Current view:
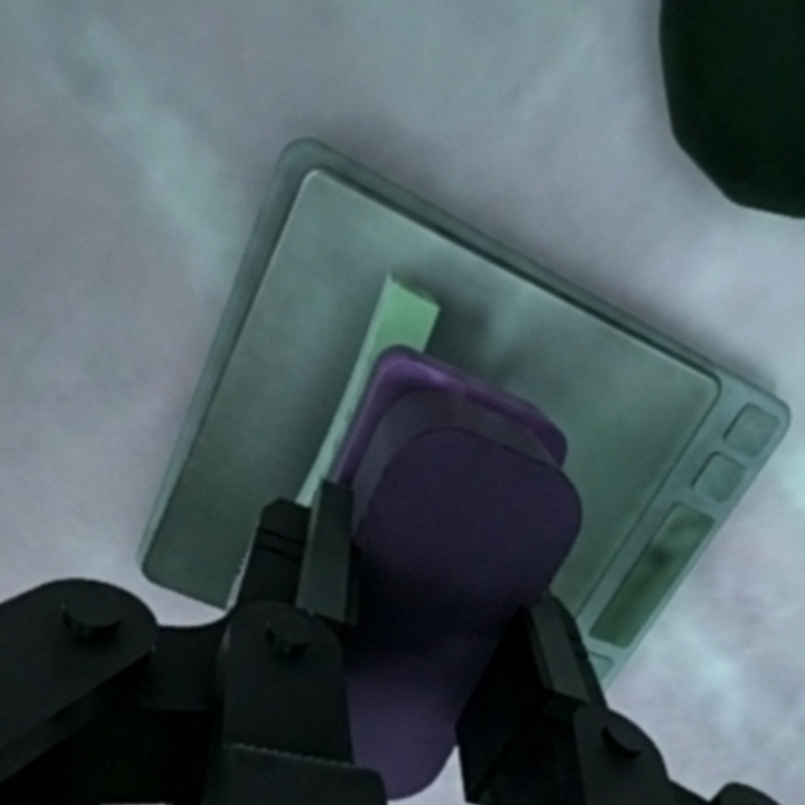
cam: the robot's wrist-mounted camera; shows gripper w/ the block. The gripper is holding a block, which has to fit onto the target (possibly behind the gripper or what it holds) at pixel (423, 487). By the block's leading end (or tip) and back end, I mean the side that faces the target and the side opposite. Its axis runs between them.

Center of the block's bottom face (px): (395, 527)
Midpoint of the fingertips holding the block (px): (407, 587)
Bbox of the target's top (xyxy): [134, 149, 734, 722]
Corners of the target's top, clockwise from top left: (296, 149), (734, 384), (512, 722), (134, 584)
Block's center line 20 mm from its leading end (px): (402, 574)
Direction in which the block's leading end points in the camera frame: [-0.08, -0.43, 0.90]
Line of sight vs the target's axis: 21°
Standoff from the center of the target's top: 30 mm
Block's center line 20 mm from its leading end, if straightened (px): (401, 576)
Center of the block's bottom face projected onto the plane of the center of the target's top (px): (389, 474)
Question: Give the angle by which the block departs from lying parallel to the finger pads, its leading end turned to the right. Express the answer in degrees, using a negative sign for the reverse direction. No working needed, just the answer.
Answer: 1
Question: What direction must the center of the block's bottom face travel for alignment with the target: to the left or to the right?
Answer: Right
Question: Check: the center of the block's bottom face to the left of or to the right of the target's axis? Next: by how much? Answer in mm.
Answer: 7 mm left
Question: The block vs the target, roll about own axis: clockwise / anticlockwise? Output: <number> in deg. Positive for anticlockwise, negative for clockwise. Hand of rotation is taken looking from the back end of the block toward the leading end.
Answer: 1
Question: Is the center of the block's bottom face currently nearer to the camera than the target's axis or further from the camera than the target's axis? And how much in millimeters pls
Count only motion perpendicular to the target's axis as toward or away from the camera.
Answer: 5 mm nearer
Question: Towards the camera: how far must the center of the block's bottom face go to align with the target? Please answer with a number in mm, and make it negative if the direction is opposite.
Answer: -5
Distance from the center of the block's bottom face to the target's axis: 8 mm
